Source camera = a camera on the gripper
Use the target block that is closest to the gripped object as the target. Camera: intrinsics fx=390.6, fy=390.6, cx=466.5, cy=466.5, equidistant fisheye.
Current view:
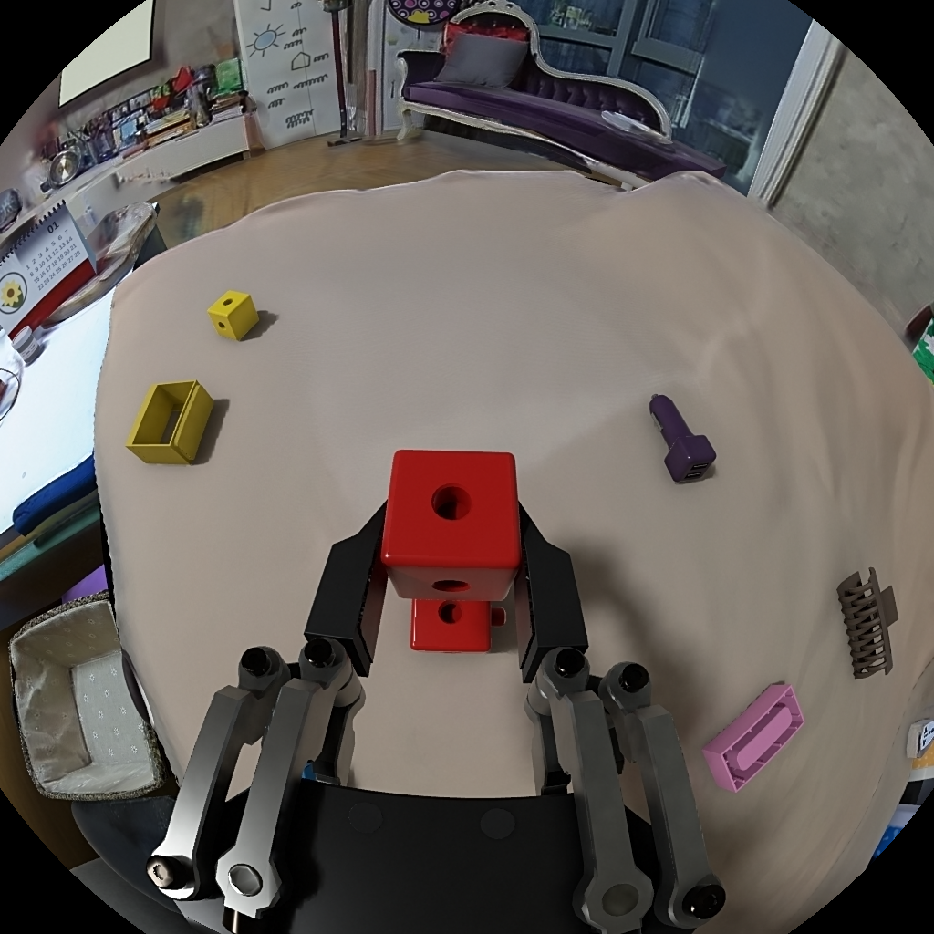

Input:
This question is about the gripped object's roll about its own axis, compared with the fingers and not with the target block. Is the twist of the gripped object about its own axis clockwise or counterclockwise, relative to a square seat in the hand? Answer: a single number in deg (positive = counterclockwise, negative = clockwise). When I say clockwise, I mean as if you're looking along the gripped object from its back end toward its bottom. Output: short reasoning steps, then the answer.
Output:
Across its bottom, its midline runs from [401, 550] to [503, 553]
Square in the fingers, that would run from [401, 549] to [503, 553]
So it's rolled about 1° counterclockwise
Answer: 1
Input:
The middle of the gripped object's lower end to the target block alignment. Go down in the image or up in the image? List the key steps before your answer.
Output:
Bottom at [452, 552], target block at [452, 573]
Gap along the axis ≈ 44.2 mm
Pushed straight on, it lands at [452, 579]
Its miss has a component of 6.6 px down in the image
Scale that way ≈ 2.17 px/mm
Offset = 6.6 / 2.17 = 3.0 mm
Answer: Up
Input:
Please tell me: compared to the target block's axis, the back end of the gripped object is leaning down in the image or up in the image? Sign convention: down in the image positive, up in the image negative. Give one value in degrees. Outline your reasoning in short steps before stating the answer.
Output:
Bottom at [452, 552]
30 mm back along its center line: [452, 510]
If it were straight, that would be at [452, 520]
The difference has a component of 10.6 px up in the image
At about 3.46 px/mm, that's 10.6 / 3.46 = 3.1 mm
Its back end leans asin(3.1 / 30) = 6° that way, so its bottom points down in the image
Answer: -6
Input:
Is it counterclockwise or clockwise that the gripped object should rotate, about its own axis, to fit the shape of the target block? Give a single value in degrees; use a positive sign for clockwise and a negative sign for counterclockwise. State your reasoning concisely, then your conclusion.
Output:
Across its bottom, its midline runs from [401, 550] to [503, 553]
Matched to the target block, that would run from [401, 550] to [503, 552]
So it's rolled about 0°
Answer: 0
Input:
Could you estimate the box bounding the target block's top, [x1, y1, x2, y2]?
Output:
[411, 501, 490, 650]
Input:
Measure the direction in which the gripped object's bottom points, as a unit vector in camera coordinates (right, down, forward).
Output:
[-0.03, 0.57, 0.82]
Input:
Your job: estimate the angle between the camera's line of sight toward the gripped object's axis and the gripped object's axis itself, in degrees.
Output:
22
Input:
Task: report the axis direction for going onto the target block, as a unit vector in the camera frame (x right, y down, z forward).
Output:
[-0.04, 0.48, 0.88]
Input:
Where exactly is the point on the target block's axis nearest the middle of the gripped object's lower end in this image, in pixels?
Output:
[452, 543]
